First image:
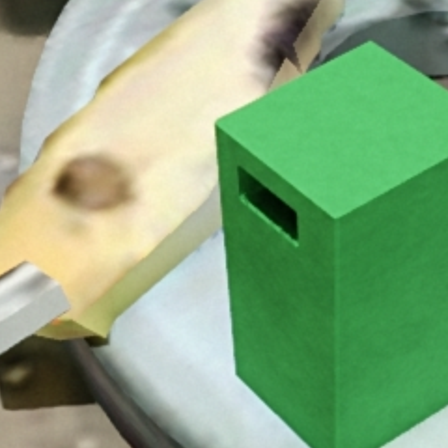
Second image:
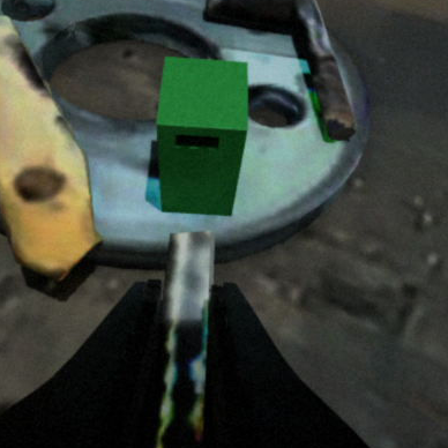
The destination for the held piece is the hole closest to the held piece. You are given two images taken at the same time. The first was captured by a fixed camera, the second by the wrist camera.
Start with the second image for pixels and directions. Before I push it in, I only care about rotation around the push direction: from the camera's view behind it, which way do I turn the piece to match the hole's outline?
Clockwise
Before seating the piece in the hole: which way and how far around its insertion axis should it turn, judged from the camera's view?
clockwise 20°
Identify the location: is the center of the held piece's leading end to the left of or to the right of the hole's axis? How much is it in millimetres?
0.5 mm right
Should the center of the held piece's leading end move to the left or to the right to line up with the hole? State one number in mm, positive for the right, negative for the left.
-0.5
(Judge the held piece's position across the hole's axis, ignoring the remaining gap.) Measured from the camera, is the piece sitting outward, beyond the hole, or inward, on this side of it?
Inward
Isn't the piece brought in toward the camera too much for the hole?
Yes
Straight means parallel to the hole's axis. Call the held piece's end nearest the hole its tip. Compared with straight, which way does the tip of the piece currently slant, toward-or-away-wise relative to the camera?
Toward the camera
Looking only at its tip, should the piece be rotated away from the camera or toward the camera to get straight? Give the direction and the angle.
Away from the camera, 6°
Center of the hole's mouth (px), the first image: (267, 205)
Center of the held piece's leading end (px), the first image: (49, 283)
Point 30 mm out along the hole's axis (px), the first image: (57, 318)
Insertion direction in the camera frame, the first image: [0.84, -0.46, 0.29]
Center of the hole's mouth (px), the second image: (196, 142)
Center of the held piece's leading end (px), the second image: (192, 234)
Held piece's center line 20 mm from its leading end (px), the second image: (185, 327)
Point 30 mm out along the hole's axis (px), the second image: (189, 245)
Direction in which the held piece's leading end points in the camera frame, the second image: [0.04, -0.87, 0.49]
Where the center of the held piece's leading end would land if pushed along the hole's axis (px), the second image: (199, 128)
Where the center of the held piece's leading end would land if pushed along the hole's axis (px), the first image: (268, 167)
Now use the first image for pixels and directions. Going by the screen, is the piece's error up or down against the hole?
The error is up on the screen.
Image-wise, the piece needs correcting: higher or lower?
Lower
